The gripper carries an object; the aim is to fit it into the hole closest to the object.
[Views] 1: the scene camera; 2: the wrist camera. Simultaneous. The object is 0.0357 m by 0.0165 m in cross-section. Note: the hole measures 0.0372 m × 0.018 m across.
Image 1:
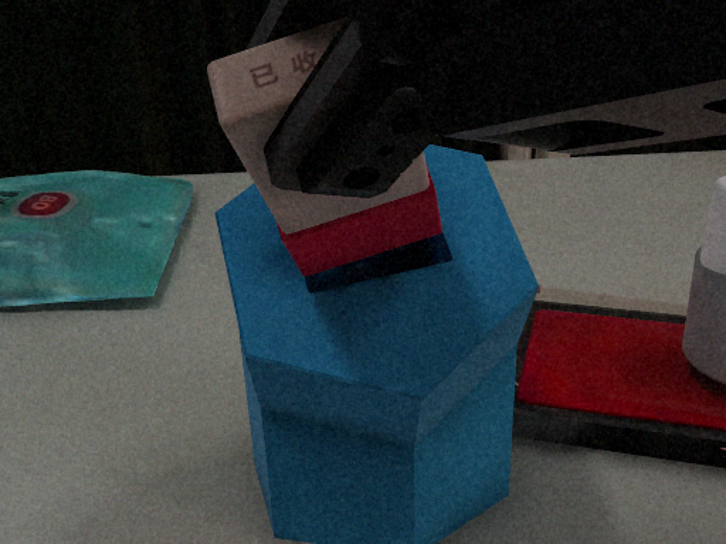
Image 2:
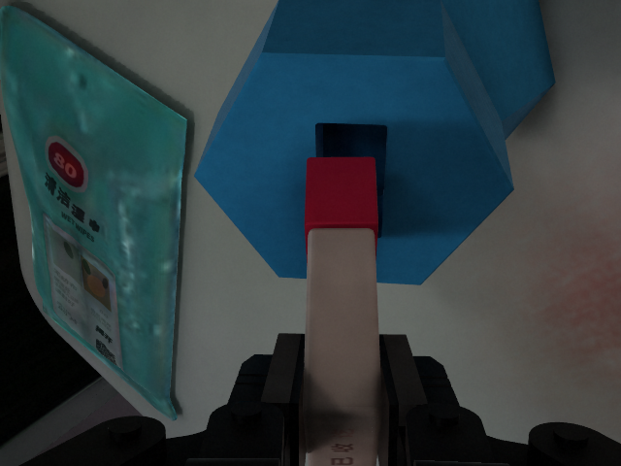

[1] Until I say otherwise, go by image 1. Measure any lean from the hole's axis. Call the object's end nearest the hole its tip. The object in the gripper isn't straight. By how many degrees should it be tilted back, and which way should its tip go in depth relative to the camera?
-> 7.2°, tip toward the camera

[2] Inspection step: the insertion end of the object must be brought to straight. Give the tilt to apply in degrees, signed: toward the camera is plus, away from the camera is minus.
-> 7.2°

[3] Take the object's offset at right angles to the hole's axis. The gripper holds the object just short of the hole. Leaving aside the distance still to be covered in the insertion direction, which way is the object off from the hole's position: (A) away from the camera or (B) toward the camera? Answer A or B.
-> A

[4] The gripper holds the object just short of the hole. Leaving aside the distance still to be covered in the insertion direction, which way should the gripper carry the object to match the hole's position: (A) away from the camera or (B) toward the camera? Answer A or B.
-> B

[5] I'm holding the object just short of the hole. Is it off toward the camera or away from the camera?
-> It's off away from the camera.

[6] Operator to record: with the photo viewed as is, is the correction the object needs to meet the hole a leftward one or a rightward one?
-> Rightward

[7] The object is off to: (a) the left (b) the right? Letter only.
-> a

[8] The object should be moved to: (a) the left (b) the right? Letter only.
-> b

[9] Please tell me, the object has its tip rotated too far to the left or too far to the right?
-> Too far to the right.

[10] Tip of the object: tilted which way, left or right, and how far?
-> 9.3° to the right

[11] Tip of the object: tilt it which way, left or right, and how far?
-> 9.3° to the left
